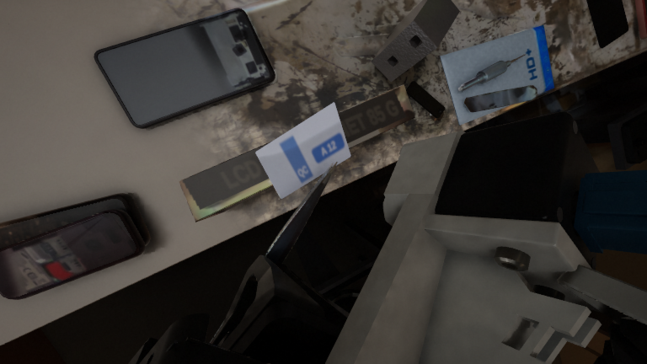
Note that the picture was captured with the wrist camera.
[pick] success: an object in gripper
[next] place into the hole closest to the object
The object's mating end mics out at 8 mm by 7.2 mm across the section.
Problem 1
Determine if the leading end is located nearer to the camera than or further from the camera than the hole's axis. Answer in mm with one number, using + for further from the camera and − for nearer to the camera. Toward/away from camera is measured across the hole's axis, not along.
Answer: -6.2
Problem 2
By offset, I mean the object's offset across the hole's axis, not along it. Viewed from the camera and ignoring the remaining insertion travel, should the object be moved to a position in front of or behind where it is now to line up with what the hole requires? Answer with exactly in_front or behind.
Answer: behind
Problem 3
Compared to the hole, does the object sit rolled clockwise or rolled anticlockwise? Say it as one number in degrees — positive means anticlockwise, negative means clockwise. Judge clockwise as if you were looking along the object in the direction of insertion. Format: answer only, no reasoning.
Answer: -2
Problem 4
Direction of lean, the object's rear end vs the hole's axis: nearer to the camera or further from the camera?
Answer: further
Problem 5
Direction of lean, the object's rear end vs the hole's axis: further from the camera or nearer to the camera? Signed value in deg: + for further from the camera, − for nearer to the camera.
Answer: 4
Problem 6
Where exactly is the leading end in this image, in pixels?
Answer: [335, 162]
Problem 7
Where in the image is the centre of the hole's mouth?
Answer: [415, 42]
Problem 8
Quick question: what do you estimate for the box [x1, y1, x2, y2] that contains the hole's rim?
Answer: [409, 35, 422, 48]
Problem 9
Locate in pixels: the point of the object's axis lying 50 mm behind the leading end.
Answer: [295, 224]
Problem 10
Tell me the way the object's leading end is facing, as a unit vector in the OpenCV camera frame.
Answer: [0.52, -0.82, 0.24]
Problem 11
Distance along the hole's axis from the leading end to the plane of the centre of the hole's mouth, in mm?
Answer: 140.5 mm
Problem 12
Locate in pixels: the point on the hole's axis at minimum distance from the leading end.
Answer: [333, 165]
